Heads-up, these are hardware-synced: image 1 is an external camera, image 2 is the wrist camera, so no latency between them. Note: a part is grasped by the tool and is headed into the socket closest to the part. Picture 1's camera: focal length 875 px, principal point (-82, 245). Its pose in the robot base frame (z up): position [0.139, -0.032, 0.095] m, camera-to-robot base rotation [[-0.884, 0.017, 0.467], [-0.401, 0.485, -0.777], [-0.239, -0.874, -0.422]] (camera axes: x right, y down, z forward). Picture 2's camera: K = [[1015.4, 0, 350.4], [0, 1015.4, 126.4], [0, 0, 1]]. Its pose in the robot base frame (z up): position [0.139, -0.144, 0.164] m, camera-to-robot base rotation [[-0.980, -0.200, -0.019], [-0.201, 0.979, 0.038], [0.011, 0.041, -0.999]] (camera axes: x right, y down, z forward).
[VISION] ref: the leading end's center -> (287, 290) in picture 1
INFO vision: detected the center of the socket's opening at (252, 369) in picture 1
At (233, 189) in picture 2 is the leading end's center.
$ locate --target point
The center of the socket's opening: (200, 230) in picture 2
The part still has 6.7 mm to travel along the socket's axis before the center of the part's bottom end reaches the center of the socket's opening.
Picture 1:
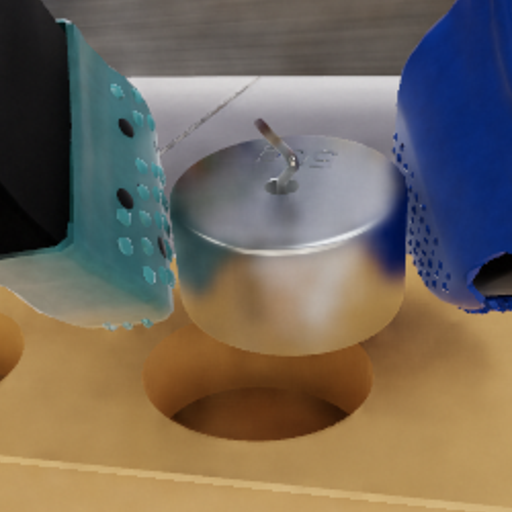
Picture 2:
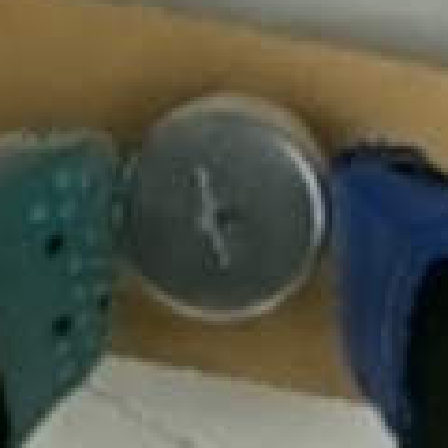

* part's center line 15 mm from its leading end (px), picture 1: (281, 184)
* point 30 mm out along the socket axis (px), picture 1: (229, 136)
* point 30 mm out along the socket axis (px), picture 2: (160, 271)
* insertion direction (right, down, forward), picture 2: [-0.01, -0.04, 1.00]
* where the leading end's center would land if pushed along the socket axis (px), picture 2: (238, 184)
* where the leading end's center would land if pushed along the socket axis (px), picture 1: (291, 337)
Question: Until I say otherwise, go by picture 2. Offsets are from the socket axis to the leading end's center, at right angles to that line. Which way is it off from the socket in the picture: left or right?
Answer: Right
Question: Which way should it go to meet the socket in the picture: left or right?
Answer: Left
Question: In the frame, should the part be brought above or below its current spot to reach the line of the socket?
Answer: Below
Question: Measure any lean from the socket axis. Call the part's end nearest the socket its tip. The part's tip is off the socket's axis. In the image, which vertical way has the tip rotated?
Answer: Up
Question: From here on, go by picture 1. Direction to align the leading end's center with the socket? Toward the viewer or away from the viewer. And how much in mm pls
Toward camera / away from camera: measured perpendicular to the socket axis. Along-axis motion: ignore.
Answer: toward, 7 mm
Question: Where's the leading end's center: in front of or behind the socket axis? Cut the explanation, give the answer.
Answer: behind
